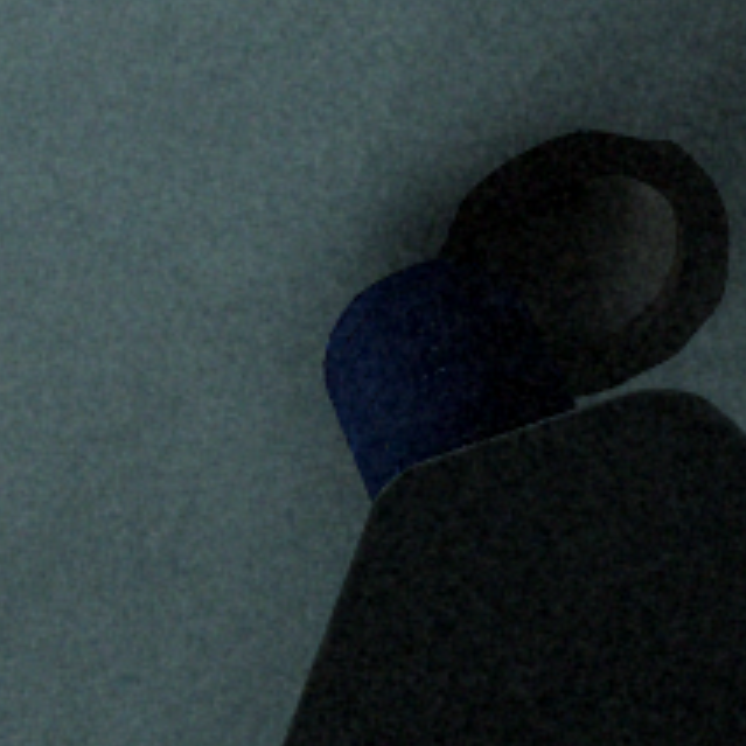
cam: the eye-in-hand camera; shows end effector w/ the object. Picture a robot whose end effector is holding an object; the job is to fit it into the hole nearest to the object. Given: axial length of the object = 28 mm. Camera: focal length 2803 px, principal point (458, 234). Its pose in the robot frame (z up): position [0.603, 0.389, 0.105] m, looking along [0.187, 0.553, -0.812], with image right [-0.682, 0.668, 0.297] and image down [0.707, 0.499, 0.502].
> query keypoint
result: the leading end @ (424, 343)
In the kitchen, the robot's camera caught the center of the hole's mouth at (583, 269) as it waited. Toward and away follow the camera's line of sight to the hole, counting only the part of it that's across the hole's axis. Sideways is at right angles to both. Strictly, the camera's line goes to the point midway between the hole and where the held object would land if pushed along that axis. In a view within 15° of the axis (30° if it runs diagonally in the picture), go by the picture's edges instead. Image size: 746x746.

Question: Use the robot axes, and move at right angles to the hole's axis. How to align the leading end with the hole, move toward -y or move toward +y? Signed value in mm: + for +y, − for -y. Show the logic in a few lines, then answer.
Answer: Move to the right ≈ 6.8 mm, along [-0.95, 0.32, 0.00]
Move further from the camera ≈ 4.8 mm, along [0.32, 0.95, 0.00]
y: 6.8 × 0.32 + 4.8 × 0.95 = 6.7 mm
So: 6.7
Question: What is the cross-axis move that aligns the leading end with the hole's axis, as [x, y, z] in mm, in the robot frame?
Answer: [-5.0, 6.7, 0.0]
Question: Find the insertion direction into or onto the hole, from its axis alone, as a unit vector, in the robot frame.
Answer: [0.00, 0.00, -1.00]
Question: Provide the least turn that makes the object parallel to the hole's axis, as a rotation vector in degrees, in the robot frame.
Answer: [-2, -2, 0]
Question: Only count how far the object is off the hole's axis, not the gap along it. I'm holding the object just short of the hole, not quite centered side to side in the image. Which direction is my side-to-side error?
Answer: Leftward.
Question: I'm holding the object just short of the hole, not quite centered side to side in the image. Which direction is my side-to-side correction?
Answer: Rightward.
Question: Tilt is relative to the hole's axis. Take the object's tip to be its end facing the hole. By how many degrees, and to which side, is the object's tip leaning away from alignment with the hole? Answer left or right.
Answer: 3 degrees, right
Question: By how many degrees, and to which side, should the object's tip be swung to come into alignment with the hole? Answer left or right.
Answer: 3 degrees, left
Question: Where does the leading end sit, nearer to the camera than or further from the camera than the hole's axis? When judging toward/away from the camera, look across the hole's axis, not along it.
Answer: nearer
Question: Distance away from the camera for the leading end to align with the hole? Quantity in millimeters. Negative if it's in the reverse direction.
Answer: 4.8
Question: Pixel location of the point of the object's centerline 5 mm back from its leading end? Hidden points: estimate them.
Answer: (456, 418)
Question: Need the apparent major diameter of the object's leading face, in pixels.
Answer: 216 px
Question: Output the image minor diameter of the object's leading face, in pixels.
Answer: 173 px
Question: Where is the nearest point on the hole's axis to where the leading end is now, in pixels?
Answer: (626, 336)
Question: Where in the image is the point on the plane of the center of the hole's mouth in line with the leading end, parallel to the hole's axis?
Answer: (387, 274)
